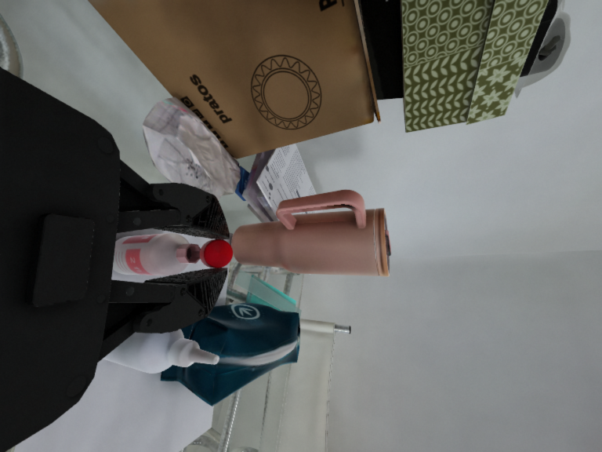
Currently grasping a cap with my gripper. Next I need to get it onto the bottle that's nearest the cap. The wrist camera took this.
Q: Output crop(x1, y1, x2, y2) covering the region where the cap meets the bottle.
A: crop(140, 200, 240, 300)
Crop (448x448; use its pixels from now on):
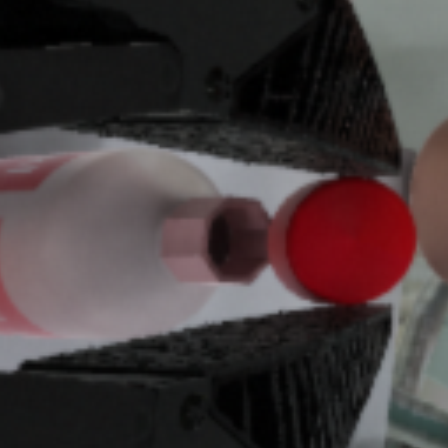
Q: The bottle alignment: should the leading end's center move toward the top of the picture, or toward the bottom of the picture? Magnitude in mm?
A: 1 mm up
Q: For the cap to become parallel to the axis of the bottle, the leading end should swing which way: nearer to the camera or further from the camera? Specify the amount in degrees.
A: 29° nearer
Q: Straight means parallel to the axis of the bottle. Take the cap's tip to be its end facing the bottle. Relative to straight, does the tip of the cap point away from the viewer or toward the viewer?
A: away
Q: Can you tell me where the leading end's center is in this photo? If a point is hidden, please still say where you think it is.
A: (332, 241)
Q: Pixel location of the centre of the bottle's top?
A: (240, 240)
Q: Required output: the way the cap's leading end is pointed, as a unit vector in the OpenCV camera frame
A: [-0.59, 0.11, 0.80]
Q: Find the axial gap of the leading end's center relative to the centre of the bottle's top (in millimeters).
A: 27
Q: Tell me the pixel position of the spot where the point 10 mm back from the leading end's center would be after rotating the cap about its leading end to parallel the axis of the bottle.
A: (372, 239)
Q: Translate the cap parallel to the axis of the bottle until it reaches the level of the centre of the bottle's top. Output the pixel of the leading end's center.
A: (231, 243)
